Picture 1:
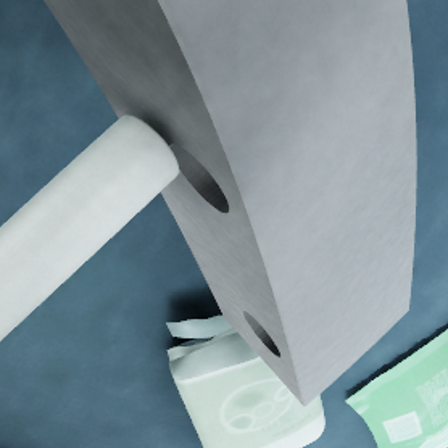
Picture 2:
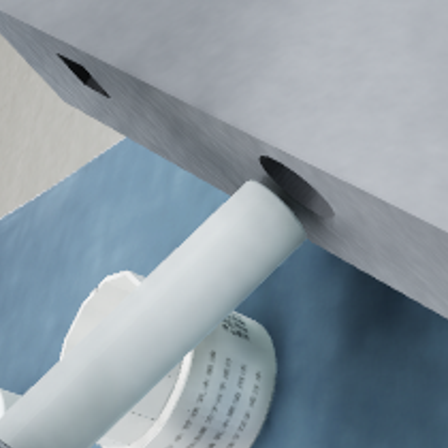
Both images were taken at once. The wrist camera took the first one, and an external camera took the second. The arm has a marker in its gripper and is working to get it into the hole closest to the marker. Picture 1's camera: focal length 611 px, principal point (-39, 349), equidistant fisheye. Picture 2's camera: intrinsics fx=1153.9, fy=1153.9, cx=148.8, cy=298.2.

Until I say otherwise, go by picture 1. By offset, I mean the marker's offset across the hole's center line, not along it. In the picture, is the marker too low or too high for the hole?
It's too high in the picture.

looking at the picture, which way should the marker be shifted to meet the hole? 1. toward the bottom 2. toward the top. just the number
1

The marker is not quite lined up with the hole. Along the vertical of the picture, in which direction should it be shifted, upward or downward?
Downward

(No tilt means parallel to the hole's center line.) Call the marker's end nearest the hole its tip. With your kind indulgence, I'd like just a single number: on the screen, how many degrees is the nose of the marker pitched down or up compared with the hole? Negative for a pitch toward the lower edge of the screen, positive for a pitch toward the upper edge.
+2.4°

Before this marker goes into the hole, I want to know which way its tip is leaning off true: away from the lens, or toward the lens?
Away from the lens

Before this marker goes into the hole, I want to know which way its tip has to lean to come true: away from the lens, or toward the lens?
Toward the lens
